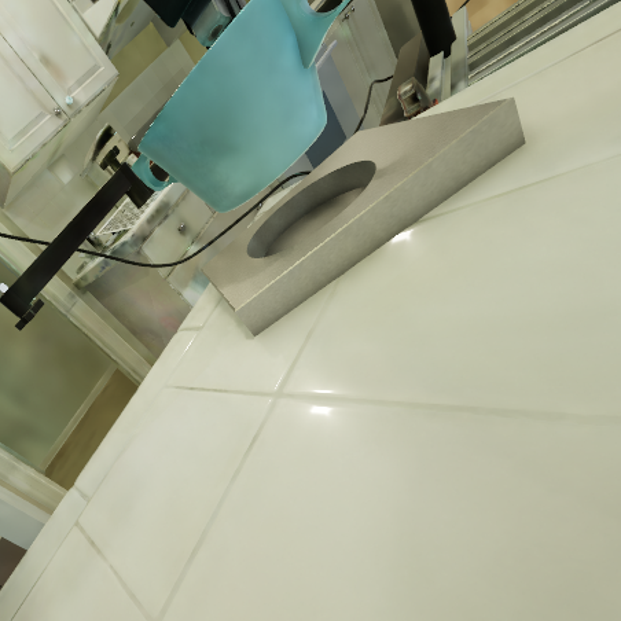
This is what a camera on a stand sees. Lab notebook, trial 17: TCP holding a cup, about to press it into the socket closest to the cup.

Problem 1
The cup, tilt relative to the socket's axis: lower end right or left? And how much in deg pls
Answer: 0°
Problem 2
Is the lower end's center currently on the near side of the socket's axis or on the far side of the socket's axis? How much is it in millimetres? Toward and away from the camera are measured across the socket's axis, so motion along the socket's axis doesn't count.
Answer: Hard to tell from this view: somewhere between 5.0 mm to the near side and 6.0 mm to the far side. I'd look again from closer, or from another side.
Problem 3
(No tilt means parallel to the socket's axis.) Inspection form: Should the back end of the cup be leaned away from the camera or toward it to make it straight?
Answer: The back end should be leaned 2° toward the camera.
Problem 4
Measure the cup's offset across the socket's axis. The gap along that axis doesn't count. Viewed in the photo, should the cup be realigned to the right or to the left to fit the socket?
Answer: Right
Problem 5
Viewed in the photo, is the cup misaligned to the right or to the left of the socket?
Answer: Left
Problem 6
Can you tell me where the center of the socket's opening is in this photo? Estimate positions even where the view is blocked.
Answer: (302, 212)
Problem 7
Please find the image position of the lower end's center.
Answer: (267, 171)
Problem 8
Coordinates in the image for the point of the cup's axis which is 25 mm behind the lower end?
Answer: (245, 134)
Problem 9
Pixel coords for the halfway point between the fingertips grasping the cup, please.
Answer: (247, 77)
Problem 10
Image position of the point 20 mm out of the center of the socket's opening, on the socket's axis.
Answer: (287, 186)
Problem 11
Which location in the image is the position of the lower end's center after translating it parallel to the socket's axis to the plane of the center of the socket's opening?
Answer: (296, 217)
